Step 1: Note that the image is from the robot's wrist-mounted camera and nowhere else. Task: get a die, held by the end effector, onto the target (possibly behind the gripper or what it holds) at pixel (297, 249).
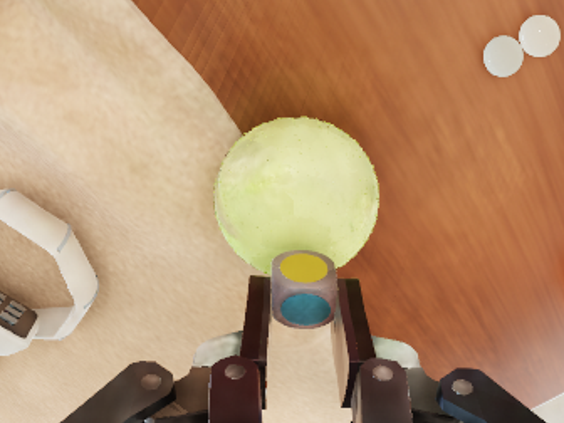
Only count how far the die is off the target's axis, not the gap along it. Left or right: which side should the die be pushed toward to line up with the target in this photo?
left
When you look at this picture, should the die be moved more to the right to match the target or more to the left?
left
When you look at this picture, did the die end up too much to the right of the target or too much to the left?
right
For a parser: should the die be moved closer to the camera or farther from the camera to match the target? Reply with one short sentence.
It should be moved closer to the camera.
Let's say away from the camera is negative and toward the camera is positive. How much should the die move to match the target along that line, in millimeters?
+3.0 mm
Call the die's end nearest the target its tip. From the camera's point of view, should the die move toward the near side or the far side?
Toward the near side.
